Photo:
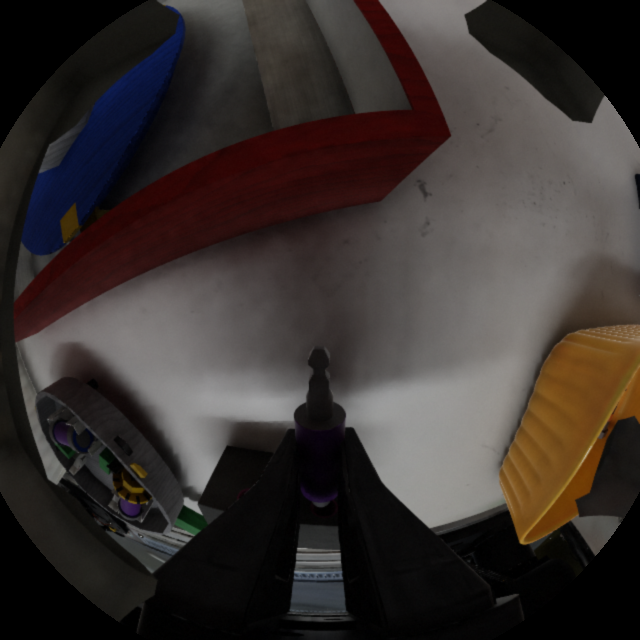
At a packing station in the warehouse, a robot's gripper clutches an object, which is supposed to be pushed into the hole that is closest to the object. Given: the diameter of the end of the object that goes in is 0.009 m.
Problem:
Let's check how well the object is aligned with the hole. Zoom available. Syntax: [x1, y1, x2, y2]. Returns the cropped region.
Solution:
[280, 460, 380, 560]
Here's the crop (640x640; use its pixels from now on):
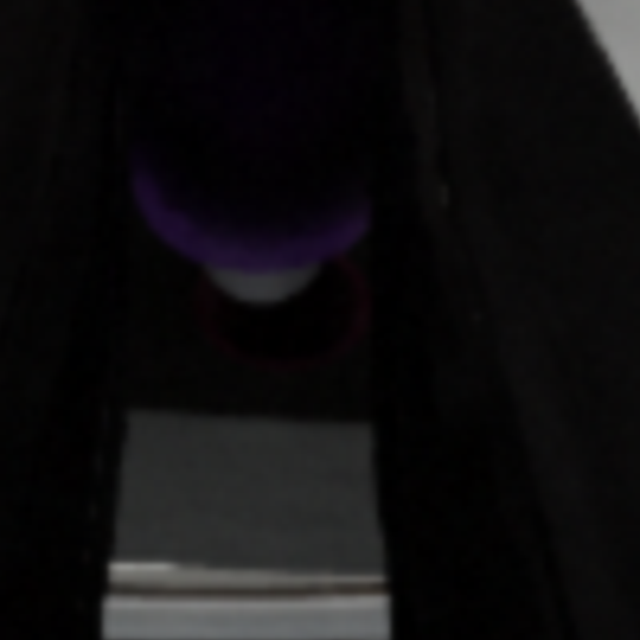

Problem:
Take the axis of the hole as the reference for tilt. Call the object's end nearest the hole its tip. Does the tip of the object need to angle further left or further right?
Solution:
Further left

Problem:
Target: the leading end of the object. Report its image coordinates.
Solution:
(262, 272)

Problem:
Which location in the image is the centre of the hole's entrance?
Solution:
(282, 301)

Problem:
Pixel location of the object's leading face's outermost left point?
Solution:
(213, 268)

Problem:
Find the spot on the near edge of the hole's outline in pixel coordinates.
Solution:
(276, 360)

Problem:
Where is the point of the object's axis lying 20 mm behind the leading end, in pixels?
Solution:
(260, 125)

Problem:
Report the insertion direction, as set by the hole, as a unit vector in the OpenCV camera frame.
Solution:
[-0.05, 0.96, 0.26]

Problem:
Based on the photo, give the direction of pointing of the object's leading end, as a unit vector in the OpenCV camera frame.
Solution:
[0.01, 0.96, 0.28]

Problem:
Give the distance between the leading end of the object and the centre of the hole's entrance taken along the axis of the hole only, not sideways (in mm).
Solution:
5

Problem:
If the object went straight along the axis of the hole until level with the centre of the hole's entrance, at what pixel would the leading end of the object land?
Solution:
(259, 301)

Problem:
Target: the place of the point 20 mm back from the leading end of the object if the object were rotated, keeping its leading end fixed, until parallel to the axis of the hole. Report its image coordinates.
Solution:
(278, 121)
